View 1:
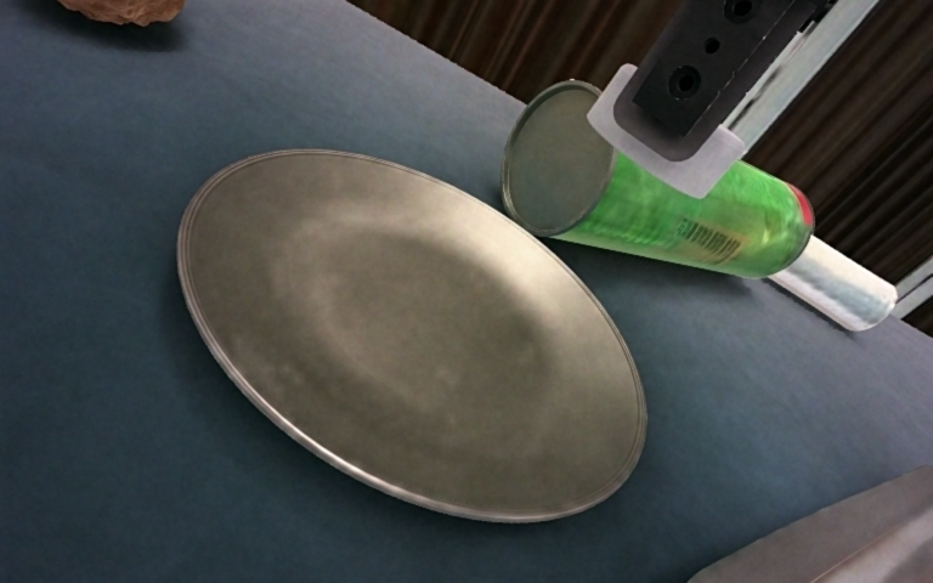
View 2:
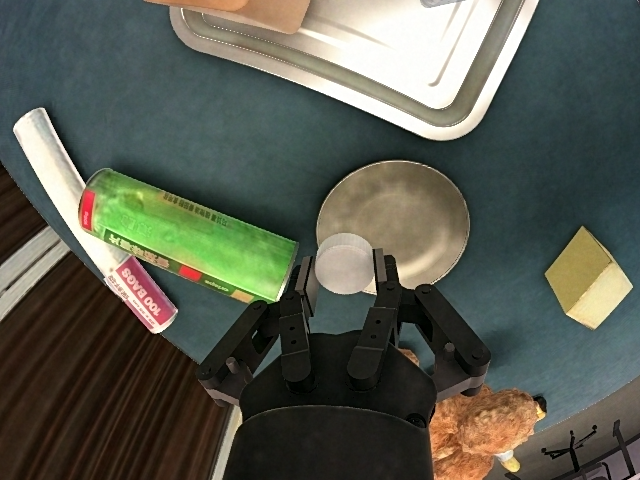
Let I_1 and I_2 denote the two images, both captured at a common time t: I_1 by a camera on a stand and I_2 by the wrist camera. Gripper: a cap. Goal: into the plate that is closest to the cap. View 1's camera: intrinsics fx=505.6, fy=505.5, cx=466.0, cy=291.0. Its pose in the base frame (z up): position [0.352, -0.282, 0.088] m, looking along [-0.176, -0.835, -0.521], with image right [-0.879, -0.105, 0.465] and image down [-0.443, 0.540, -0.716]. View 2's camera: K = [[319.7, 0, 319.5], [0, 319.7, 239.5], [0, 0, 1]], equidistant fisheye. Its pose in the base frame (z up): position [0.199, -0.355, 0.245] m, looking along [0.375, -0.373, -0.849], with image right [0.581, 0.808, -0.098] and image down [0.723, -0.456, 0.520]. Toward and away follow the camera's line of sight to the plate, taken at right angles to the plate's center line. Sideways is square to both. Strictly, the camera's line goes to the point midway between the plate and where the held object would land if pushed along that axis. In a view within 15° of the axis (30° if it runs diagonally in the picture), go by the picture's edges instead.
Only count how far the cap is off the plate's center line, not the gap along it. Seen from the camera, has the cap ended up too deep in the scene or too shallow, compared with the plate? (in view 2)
Too shallow
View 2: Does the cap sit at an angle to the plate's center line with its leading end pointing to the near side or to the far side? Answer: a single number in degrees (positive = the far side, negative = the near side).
1.0
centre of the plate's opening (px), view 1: x=448, y=285
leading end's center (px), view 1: x=644, y=155
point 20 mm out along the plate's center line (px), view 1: x=483, y=229
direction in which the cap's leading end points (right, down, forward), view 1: [-0.48, 0.71, 0.52]
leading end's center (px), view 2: x=345, y=257
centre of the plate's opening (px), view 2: x=394, y=236
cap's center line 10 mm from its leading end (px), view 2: x=344, y=266
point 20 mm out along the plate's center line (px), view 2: x=397, y=249
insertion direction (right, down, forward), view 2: [0.10, -0.52, 0.85]
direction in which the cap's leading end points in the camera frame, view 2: [0.11, -0.50, 0.86]
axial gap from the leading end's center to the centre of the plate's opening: 51.4 mm
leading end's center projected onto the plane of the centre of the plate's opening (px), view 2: x=347, y=222
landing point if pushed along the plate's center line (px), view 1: x=545, y=286
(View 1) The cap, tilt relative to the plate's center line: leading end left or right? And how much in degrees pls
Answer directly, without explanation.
left, 1.1°
